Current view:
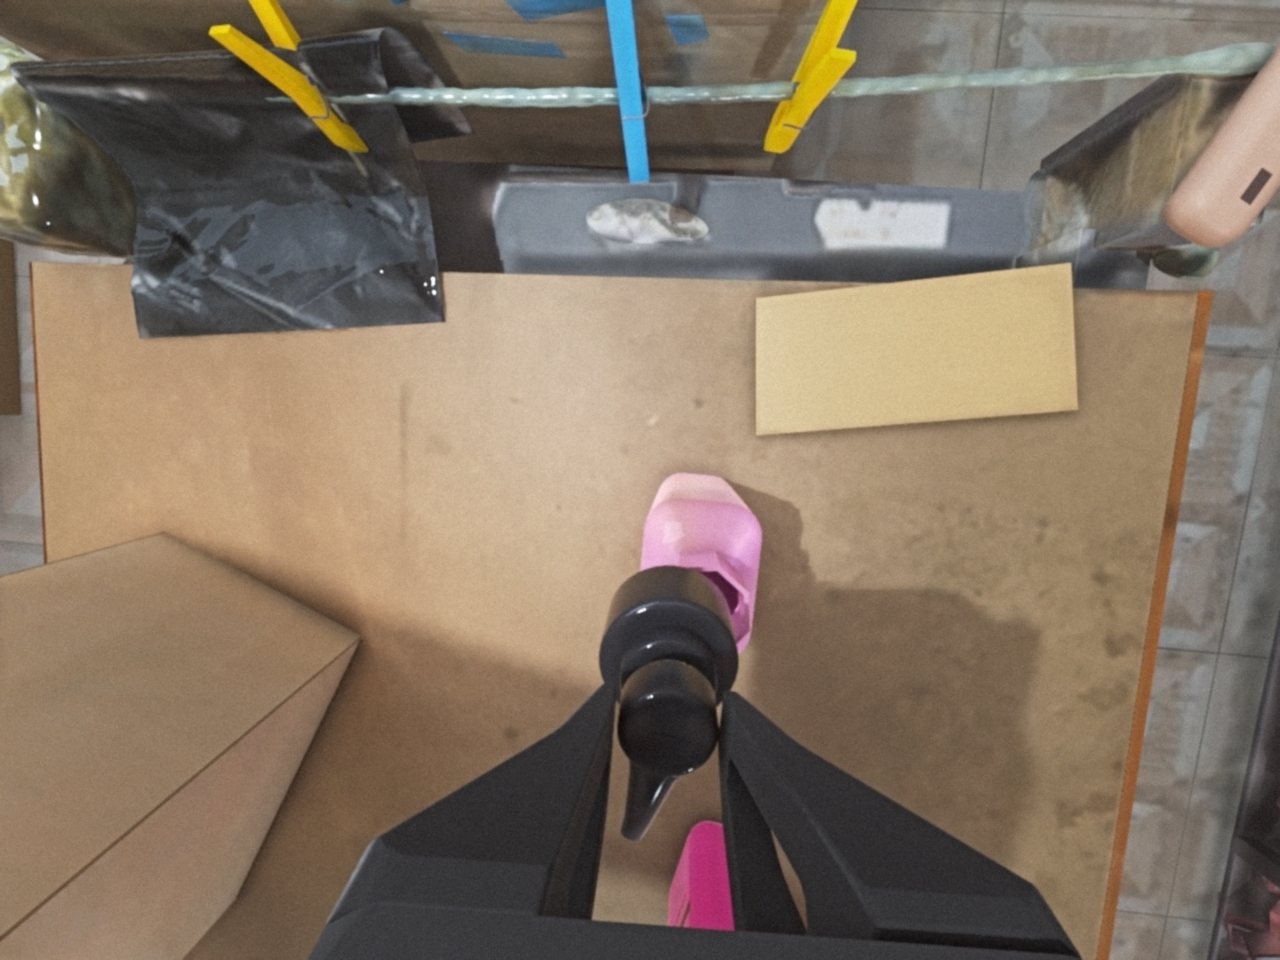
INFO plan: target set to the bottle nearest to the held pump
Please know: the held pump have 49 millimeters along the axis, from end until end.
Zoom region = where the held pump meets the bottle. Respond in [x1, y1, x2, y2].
[550, 540, 830, 820]
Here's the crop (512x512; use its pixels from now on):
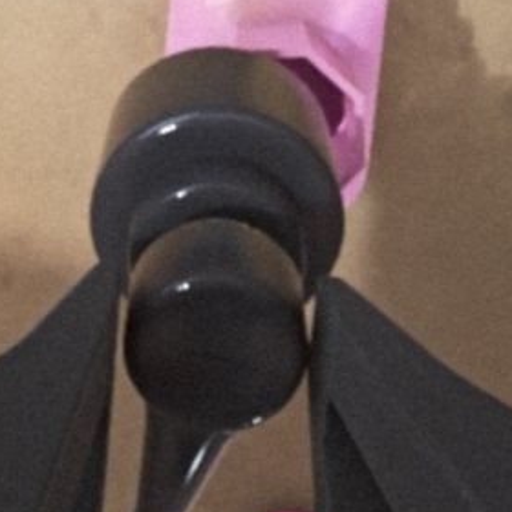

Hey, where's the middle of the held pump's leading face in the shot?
(217, 152)

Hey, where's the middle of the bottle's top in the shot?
(276, 134)

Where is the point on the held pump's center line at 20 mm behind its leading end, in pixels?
(216, 220)

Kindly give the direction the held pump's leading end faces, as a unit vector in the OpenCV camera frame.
[0.05, -0.24, 0.97]

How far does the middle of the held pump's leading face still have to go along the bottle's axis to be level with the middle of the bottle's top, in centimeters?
0.4 cm

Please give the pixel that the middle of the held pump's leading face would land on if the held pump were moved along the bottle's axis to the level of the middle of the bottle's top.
(217, 142)

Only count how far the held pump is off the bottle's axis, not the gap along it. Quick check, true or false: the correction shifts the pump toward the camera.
True

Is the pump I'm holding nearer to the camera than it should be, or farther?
It's farther than it should be.

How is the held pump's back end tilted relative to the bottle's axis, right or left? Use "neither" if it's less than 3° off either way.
neither

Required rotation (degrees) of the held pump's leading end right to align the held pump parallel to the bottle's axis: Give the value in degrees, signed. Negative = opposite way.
1

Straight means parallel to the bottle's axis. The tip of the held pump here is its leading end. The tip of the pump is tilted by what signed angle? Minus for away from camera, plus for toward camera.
+7°
